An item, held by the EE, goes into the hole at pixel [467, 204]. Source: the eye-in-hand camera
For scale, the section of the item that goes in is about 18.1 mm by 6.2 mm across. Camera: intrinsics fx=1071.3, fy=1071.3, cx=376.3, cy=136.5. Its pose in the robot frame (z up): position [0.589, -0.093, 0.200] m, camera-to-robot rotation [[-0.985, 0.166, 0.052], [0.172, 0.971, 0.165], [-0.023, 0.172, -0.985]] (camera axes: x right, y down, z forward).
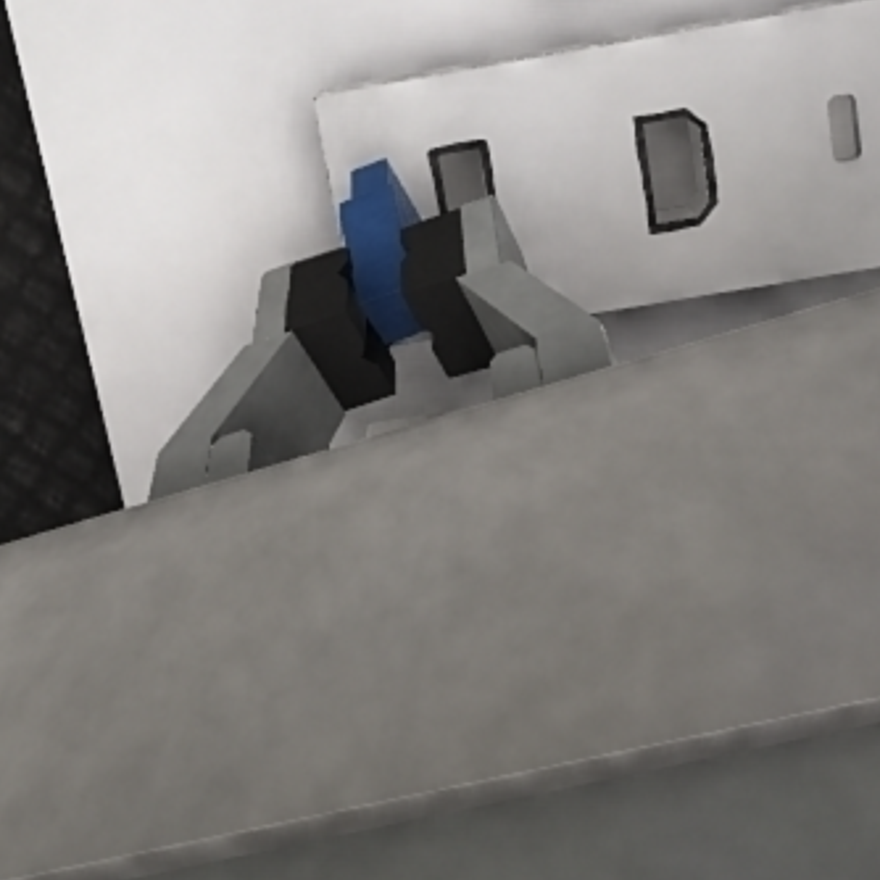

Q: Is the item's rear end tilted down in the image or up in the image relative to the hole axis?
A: down
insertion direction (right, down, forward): [0.02, -0.17, 0.98]
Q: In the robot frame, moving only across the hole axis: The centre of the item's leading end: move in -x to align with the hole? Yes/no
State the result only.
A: yes
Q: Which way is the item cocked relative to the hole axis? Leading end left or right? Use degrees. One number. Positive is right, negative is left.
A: -3
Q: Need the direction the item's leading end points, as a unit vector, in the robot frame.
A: [-0.03, -0.45, -0.89]
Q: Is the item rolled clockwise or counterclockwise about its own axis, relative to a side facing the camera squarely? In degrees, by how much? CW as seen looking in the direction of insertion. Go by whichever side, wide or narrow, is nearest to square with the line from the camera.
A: 22° counterclockwise
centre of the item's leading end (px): [391, 203]
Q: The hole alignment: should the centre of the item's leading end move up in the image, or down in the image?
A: down
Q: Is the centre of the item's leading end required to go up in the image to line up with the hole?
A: no
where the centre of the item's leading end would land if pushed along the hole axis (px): [392, 186]
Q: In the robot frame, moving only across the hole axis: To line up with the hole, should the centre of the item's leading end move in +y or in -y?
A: +y
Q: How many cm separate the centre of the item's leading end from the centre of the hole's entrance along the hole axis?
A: Can't tell exactly from nearly end-on: about 0.60 to 2.60 cm. A look from the side would settle it.
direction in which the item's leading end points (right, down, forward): [-0.03, -0.60, 0.80]
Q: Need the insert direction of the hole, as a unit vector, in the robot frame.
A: [0.00, 0.00, -1.00]
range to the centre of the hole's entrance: 19.0 cm
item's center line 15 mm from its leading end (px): [395, 266]
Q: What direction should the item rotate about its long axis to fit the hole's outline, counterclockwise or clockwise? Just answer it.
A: clockwise
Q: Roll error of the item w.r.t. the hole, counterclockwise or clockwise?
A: counterclockwise
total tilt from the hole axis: 27°
